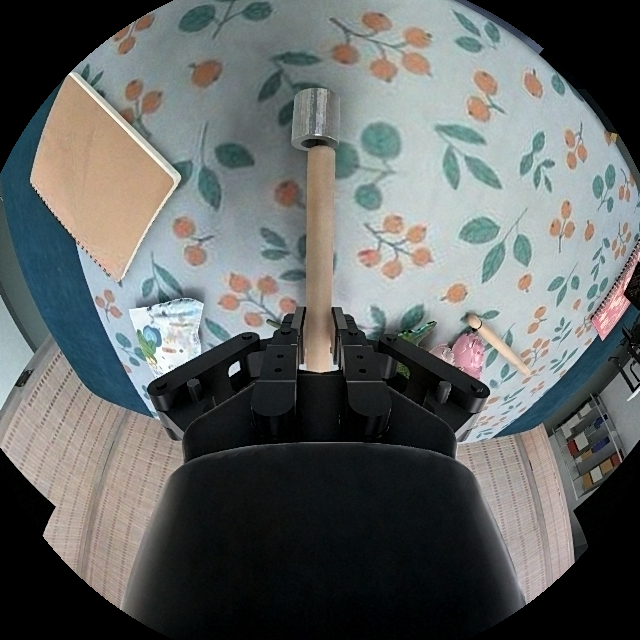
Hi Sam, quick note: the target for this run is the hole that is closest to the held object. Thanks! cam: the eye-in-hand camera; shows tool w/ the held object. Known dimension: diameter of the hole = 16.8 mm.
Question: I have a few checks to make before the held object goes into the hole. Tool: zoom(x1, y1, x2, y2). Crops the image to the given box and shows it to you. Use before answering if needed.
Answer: zoom(270, 100, 370, 200)
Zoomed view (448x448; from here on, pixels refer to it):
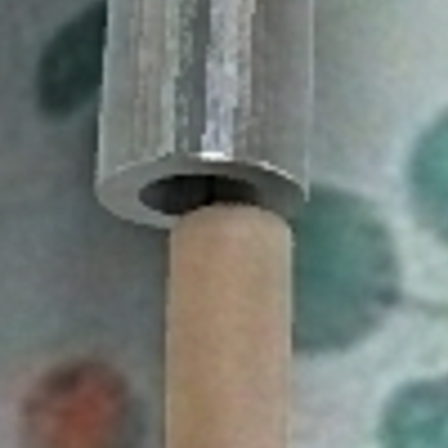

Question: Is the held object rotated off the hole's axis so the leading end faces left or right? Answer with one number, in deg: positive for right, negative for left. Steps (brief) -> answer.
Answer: Leading end at (231, 209)
20 mm back along its center line: (229, 347)
If it were straight, that would be at (226, 345)
The difference has a component of 2.9 px right
At about 7.7 px/mm, that's 2.9 / 7.7 = 0.4 mm
Its back end leans asin(0.4 / 20) = 1° that way, so its leading end points left
So: -1

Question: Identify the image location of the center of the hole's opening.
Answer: (201, 197)

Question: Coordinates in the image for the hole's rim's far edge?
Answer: (201, 218)

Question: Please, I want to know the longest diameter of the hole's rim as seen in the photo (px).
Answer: 128 px

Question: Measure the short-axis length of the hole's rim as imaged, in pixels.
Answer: 45 px

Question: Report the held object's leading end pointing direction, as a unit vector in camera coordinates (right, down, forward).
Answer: [0.02, -0.93, -0.37]

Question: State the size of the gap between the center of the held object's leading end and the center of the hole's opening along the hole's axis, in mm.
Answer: 1.8 mm

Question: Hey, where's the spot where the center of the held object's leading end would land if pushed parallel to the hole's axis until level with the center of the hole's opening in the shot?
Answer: (232, 197)
